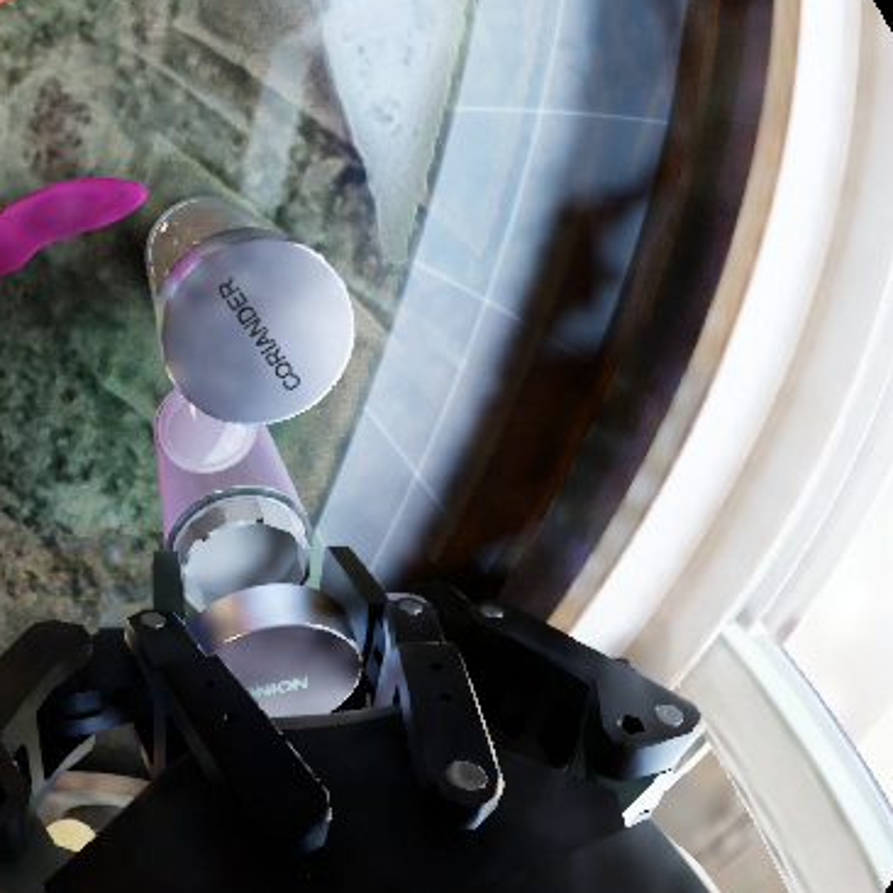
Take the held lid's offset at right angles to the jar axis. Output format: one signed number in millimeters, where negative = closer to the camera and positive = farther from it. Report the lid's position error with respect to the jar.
2.1

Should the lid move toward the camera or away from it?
toward
